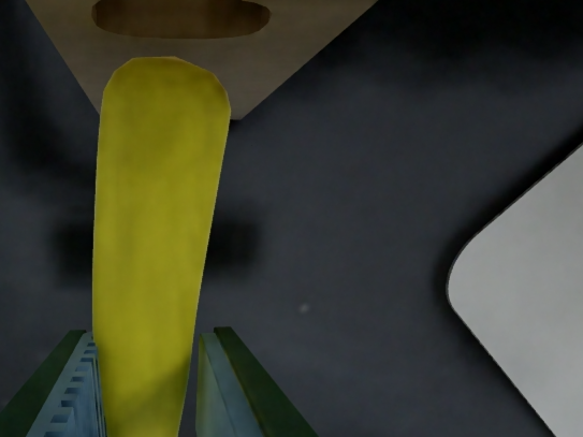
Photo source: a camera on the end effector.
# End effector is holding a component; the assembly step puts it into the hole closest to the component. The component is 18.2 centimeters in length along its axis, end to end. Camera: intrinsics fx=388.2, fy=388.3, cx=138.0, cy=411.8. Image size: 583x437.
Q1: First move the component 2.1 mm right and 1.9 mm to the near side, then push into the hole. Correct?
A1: Yes. It's already straight, so go ahead.

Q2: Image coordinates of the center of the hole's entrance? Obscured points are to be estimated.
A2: (180, 19)

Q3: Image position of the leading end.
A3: (163, 55)

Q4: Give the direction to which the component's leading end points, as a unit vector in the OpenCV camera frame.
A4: [0.04, -0.87, -0.49]

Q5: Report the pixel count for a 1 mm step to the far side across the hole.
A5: 3.0

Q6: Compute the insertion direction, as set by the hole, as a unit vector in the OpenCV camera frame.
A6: [0.02, -0.87, -0.49]

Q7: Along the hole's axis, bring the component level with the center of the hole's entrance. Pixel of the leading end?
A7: (164, 24)
